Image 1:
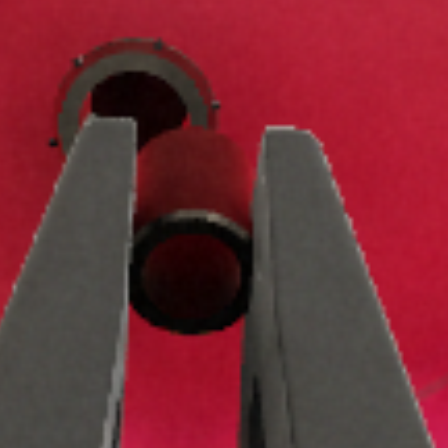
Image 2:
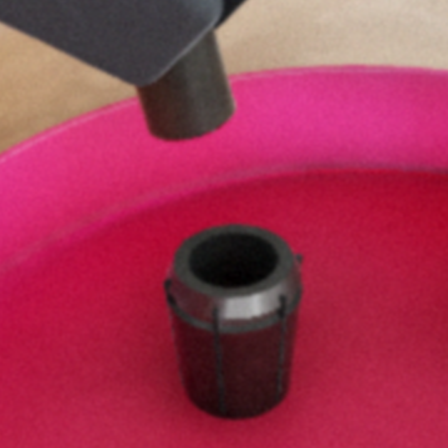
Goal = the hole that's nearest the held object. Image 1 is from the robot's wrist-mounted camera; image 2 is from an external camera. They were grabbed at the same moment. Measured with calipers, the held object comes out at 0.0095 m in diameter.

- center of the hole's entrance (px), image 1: [133, 126]
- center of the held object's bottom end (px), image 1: [191, 182]
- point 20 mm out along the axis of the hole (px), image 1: [125, 161]
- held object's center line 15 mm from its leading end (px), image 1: [191, 277]
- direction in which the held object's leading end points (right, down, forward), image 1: [0.01, -0.26, 0.97]
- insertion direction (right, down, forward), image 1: [0.01, -0.01, 1.00]
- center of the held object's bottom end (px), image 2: [192, 121]
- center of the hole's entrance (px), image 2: [233, 259]
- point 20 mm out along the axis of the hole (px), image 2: [228, 108]
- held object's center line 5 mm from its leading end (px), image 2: [180, 78]
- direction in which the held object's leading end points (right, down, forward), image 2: [0.24, 0.92, 0.32]
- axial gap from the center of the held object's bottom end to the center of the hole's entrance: 20.9 mm
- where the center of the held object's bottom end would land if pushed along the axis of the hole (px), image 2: [200, 281]
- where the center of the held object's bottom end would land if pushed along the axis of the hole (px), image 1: [189, 143]
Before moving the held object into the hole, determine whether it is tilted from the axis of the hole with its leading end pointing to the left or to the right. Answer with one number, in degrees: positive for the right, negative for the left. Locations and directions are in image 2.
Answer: 13
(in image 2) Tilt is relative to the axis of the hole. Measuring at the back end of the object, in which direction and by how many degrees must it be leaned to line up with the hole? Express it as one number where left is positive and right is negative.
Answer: -13°
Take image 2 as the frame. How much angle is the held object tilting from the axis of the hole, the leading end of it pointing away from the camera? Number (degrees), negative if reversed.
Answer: -8
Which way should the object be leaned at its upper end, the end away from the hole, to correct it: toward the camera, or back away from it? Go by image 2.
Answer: Toward the camera
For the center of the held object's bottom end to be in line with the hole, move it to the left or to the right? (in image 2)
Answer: right
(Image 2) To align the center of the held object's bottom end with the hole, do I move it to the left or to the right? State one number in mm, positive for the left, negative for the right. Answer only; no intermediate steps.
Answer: -3.8
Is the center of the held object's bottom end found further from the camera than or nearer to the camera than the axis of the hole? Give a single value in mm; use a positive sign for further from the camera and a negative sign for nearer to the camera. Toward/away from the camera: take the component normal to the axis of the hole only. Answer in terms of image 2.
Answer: -3.7
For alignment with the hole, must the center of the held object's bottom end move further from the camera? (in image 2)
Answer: yes
